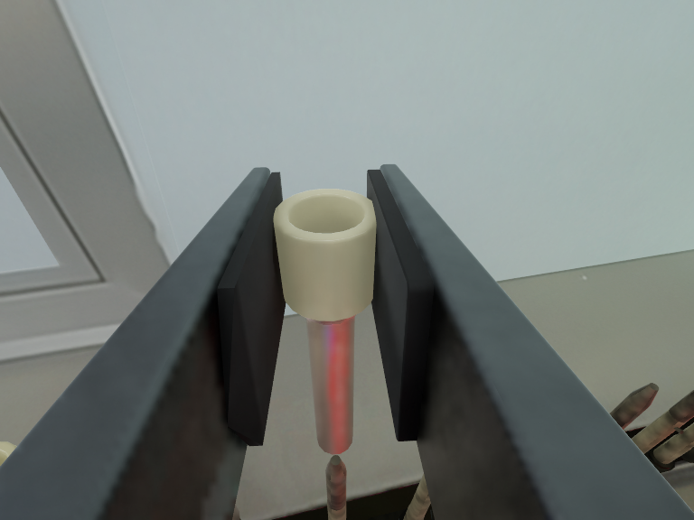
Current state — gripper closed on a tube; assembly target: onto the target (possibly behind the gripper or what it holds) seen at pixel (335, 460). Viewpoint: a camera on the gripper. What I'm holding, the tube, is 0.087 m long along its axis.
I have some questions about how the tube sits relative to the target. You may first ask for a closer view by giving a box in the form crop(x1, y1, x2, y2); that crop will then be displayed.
crop(240, 350, 410, 520)
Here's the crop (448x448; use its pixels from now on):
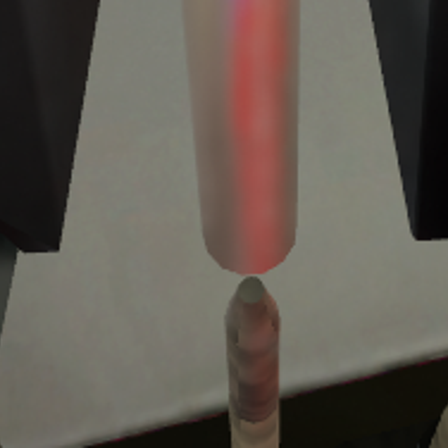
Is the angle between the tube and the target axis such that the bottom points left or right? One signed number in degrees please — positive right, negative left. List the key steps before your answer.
Bottom at (249, 227)
30 mm back along its center line: (244, 84)
If it were straight, that would be at (246, 110)
The difference has a component of 1.8 px left
At about 9.22 px/mm, that's 1.8 / 9.22 = 0.2 mm
Its top leans asin(0.2 / 30) = 0° that way
Answer: 0
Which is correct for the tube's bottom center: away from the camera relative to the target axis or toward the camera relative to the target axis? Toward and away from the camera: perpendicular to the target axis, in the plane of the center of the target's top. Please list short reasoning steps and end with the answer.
Bottom at (249, 227), target at (251, 289)
Gap along the axis ≈ 33.8 mm
Pushed straight on, it lands at (252, 322)
Its miss has a component of 32.9 px toward the camera
Scale that way ≈ 7.07 px/mm
Offset = 32.9 / 7.07 = 4.7 mm
Answer: Toward
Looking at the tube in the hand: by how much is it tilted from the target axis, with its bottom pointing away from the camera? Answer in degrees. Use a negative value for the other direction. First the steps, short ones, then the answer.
If it were straight, the tube would be seen about 22° from end-on
It's seen about 29° from end-on
Its top leans 29 - 22 = 7° away from the camera, so its bottom points toward the camera
Answer: -7
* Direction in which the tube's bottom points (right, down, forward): [0.00, 0.80, 0.60]
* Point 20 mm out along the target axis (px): (250, 235)
